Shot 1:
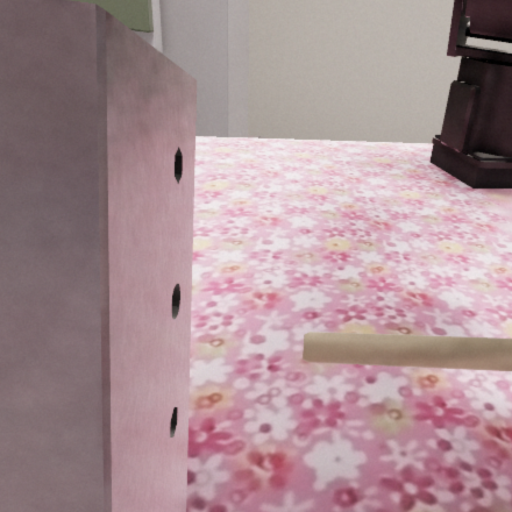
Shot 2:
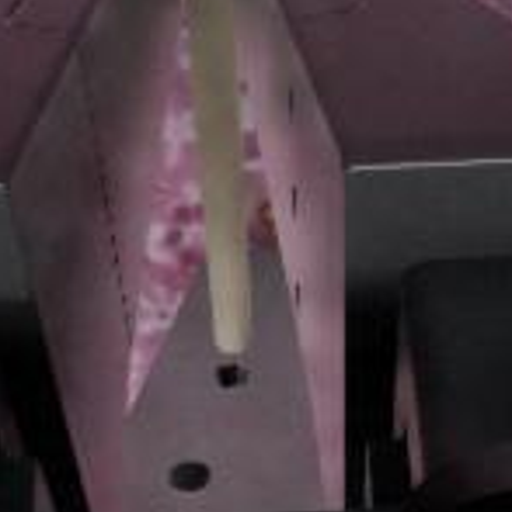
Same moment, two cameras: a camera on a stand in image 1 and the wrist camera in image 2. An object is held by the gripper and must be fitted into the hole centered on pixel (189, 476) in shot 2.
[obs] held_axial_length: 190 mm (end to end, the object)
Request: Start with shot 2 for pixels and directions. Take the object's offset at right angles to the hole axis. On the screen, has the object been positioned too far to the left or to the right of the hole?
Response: It has been positioned too far to the right.

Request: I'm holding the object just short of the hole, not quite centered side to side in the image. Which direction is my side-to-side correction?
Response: Leftward.

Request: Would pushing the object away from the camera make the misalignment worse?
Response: Yes

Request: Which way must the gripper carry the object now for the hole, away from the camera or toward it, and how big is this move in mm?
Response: Toward the camera, 1.7 mm.
